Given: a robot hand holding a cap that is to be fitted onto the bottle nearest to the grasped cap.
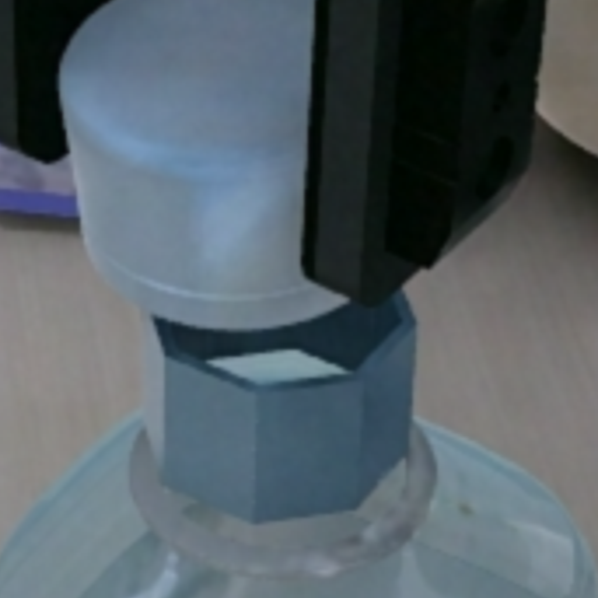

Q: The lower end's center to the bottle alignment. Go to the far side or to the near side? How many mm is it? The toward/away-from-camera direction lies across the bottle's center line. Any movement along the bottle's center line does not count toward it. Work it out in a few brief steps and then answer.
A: Lower end at (243, 222), bottle at (281, 306)
Gap along the axis ≈ 6.1 mm
Pushed straight on, it lands at (242, 271)
Its miss has a component of 34.1 px to the far side
Scale that way ≈ 6.15 px/mm
Offset = 34.1 / 6.15 = 5.5 mm
=> 5.5 mm to the near side

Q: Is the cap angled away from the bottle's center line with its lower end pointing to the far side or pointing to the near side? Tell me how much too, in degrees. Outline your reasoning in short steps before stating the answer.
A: If it were straight, the cap would be seen about 53° from end-on
It's seen about 49° from end-on
Its rear end leans 53 - 49 = 4° to the near side, so its lower end points to the far side
=> 4° to the far side

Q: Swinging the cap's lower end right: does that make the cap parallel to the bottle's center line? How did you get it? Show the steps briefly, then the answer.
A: Lower end at (243, 222)
20 mm back along its center line: (235, 66)
If it were straight, that would be at (248, 57)
The difference has a component of 11.9 px left
At about 10.41 px/mm, that's 11.9 / 10.41 = 1.1 mm
Its rear end leans asin(1.1 / 20) = 3° that way, so its lower end points right
=> No

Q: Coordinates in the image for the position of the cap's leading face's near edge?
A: (239, 332)

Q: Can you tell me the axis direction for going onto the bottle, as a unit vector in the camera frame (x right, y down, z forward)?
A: [-0.05, 0.81, 0.59]

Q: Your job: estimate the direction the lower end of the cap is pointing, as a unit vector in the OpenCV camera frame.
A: [0.00, 0.76, 0.65]
